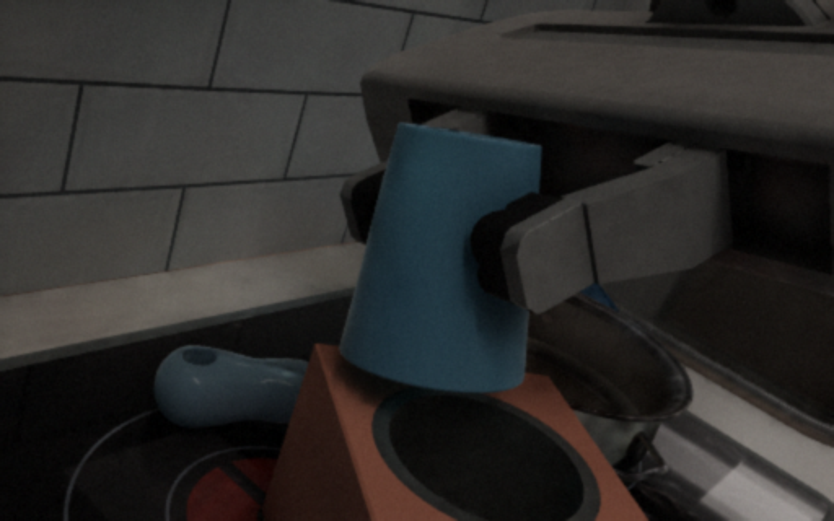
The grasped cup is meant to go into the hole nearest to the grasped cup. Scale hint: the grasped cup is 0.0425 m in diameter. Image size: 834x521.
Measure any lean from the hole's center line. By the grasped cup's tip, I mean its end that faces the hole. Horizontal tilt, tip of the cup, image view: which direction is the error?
Right
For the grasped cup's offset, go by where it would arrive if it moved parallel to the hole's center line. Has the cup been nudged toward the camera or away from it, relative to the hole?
Away from it
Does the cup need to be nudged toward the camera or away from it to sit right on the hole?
Toward it
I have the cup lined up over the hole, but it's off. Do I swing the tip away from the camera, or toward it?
Away from the camera.
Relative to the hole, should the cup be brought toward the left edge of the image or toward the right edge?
It should be brought toward the right edge.
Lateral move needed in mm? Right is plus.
19 mm
